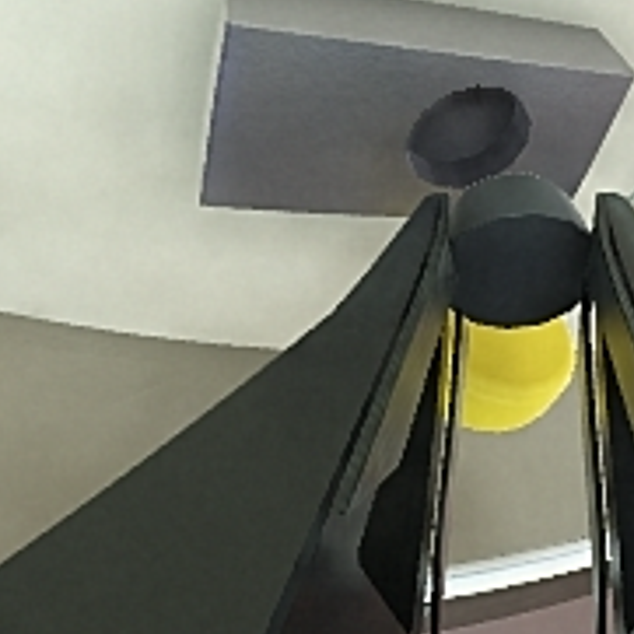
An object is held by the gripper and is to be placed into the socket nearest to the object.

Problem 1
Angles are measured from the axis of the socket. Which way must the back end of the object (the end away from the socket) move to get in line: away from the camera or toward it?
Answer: Away from the camera
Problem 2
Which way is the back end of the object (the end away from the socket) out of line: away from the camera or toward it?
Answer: Toward it
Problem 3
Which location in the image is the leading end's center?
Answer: [510, 218]
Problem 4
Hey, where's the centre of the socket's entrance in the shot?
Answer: [470, 139]
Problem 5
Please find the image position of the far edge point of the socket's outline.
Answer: [489, 179]
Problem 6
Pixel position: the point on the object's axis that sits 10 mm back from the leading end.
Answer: [518, 266]
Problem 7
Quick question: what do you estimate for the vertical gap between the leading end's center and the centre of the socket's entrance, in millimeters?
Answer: 19.2 mm
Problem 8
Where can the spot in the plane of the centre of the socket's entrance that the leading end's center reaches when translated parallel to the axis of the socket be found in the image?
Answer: [470, 138]
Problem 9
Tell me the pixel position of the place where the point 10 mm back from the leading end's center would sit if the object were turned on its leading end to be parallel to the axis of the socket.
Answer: [535, 268]
